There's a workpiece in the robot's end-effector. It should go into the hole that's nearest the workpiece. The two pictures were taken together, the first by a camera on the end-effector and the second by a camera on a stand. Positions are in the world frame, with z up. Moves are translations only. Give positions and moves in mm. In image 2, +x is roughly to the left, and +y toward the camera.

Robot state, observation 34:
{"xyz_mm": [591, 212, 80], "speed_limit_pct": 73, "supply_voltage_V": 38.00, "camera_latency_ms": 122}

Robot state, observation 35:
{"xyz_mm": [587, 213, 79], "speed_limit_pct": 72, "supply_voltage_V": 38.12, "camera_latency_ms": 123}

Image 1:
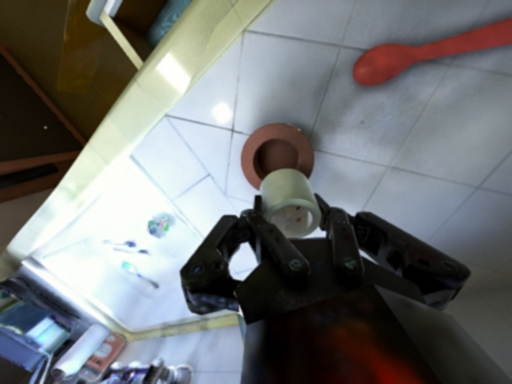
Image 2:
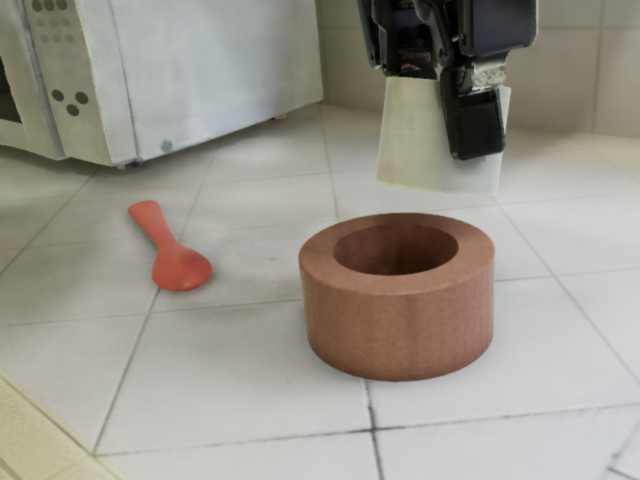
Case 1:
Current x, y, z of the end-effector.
[587, 213, 79]
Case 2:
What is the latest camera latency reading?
123 ms
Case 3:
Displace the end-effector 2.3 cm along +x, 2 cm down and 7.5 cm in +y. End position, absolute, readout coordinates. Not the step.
[610, 288, 59]
